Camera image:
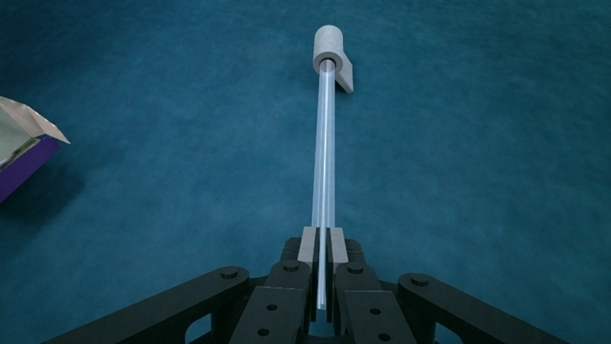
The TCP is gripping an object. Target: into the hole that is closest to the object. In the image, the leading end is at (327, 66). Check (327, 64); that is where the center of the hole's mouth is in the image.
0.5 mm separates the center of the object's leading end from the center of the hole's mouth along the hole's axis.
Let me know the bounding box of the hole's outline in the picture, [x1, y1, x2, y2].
[320, 57, 335, 71]
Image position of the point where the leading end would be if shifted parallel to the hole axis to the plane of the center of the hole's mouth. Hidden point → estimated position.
(327, 65)
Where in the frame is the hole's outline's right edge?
(335, 64)
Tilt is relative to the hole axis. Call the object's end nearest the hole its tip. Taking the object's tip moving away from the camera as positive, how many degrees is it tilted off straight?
5°
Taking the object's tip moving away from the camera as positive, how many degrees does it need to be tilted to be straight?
-5°
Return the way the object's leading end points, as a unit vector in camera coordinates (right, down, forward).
[0.06, -0.73, 0.68]
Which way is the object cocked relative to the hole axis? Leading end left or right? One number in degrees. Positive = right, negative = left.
0
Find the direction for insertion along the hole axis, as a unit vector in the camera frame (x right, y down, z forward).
[0.06, -0.78, 0.62]
